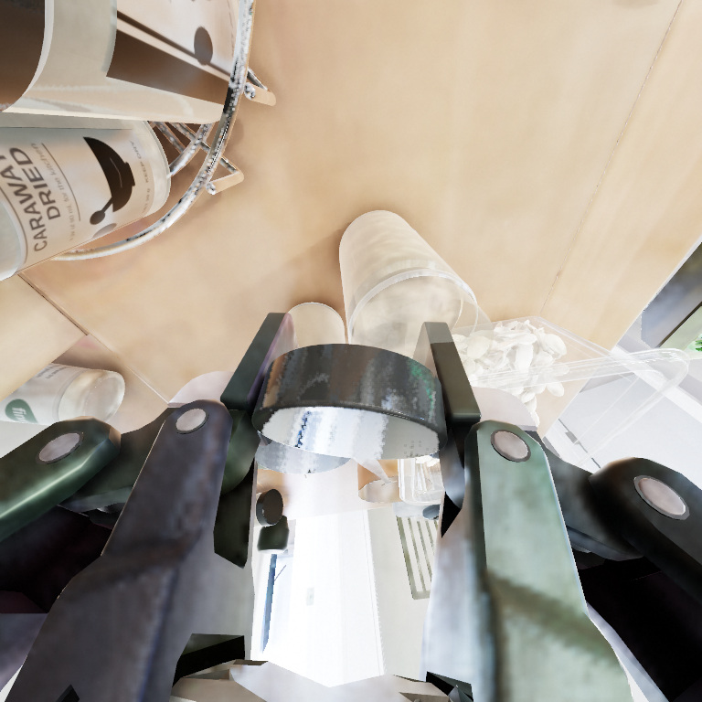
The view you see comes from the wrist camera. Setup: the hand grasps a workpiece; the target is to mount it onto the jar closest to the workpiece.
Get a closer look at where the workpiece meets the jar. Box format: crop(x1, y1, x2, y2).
crop(90, 90, 520, 520)
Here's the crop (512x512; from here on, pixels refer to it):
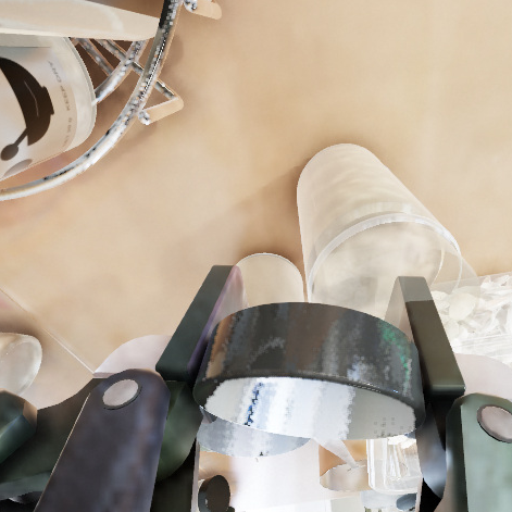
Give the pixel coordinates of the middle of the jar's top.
[397, 320]
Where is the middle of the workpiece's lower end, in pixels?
[312, 359]
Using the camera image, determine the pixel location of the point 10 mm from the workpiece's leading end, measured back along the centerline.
[308, 405]
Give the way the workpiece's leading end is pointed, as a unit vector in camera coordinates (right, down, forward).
[0.10, -0.83, 0.56]
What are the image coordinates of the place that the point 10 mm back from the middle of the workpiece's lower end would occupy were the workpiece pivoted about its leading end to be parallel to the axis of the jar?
[316, 400]
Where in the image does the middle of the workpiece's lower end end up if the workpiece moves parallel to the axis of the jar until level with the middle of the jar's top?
[310, 331]
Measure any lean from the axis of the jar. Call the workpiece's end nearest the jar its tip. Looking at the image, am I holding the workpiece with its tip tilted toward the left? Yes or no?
No
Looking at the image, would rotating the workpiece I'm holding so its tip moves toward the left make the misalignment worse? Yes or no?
No
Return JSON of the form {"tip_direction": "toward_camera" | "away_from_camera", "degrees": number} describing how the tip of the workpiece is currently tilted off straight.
{"tip_direction": "toward_camera", "degrees": 11.4}
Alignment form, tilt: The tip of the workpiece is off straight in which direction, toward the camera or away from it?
The tip is off straight by 11.4° toward the camera.
